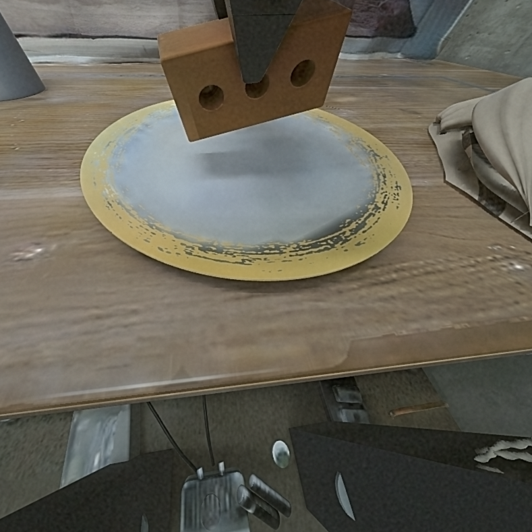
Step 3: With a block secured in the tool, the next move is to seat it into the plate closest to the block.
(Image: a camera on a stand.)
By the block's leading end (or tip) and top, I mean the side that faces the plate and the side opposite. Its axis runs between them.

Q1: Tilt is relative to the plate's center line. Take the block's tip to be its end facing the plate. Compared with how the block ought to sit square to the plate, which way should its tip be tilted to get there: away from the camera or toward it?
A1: Toward it

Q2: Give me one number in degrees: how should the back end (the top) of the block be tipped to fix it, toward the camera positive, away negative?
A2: -15°

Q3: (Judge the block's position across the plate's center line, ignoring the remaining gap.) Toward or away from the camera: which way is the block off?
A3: Toward the camera

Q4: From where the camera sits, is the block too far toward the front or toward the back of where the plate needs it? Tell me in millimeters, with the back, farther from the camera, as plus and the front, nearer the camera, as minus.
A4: -13.1 mm

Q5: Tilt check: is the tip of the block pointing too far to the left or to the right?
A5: right

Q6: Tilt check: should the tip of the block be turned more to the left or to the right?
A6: left

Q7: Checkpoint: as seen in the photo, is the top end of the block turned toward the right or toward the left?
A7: left

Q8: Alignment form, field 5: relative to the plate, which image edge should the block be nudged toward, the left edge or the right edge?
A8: Left edge
